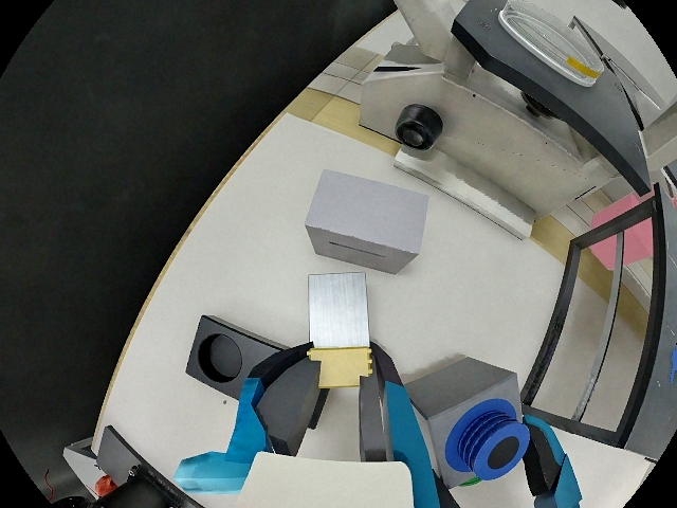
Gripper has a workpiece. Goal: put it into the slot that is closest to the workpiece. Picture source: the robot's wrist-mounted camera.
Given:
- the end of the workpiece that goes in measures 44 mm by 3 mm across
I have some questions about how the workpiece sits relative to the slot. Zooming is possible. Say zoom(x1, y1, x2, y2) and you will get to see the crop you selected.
zoom(250, 220, 490, 460)
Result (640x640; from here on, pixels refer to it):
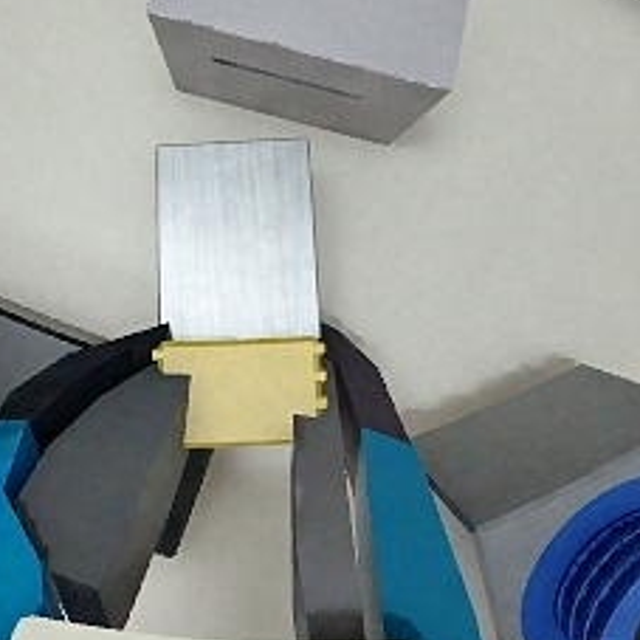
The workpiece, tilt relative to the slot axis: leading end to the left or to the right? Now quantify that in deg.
17.3° left
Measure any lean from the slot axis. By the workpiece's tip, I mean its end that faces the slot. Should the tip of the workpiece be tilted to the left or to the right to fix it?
The tip should be tilted to the right.
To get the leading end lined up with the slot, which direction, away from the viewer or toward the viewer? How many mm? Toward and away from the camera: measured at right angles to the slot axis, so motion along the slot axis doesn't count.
Hard to tell from this view: somewhere between 9.0 mm toward and 4.0 mm away. A closer look or another angle would help.
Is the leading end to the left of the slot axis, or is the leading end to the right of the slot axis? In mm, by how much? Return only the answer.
10.5 mm left
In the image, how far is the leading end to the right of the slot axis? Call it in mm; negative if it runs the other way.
-10.5
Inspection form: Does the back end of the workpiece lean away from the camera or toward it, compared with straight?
The back end leans 7.1° toward the camera.
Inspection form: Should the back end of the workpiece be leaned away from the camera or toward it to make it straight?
The back end should be leaned 7.1° away from the camera.
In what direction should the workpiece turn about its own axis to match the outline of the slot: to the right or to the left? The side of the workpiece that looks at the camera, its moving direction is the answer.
right
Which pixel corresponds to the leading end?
(232, 142)
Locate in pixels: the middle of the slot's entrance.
(287, 78)
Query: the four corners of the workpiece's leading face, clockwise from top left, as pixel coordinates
(158, 144), (306, 136), (306, 139), (160, 147)
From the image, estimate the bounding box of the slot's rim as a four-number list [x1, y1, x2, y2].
[211, 56, 363, 100]
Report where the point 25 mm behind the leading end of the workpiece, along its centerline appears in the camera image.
(235, 228)
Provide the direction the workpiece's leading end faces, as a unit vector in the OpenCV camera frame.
[-0.04, -0.94, 0.35]
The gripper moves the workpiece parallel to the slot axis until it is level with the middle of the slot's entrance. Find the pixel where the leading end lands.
(252, 68)
